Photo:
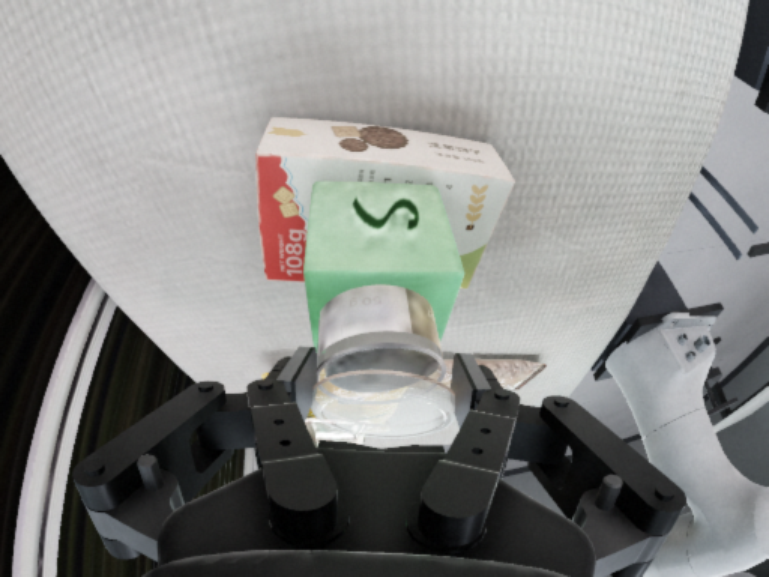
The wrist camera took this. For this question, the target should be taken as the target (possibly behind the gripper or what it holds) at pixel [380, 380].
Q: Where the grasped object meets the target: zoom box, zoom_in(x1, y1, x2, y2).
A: zoom_in(230, 230, 520, 520)
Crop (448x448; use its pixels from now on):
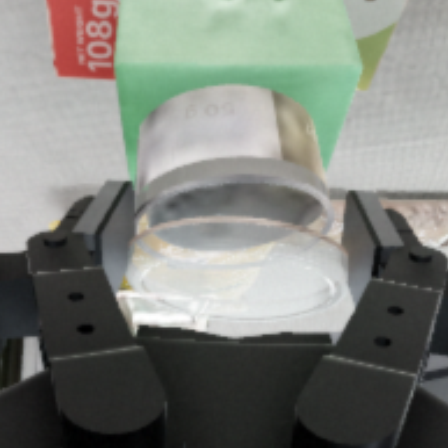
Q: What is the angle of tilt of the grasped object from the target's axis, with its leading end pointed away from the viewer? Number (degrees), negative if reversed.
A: -1
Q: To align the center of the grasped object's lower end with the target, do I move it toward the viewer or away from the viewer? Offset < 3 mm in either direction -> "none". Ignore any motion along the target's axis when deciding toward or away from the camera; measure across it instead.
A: none
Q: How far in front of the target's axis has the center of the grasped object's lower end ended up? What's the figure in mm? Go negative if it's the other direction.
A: 0.1
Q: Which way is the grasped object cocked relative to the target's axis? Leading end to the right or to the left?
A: right
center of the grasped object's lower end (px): (238, 266)
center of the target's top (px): (233, 232)
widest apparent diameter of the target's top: 206 px
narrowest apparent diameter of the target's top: 91 px
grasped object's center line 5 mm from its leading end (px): (237, 282)
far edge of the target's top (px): (237, 271)
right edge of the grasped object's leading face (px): (351, 268)
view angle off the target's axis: 64 degrees
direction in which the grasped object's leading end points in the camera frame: [0.05, -0.77, 0.63]
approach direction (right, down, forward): [-0.08, -0.76, 0.64]
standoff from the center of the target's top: 10.7 mm
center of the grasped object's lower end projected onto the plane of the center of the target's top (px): (235, 232)
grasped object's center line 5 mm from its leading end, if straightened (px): (240, 282)
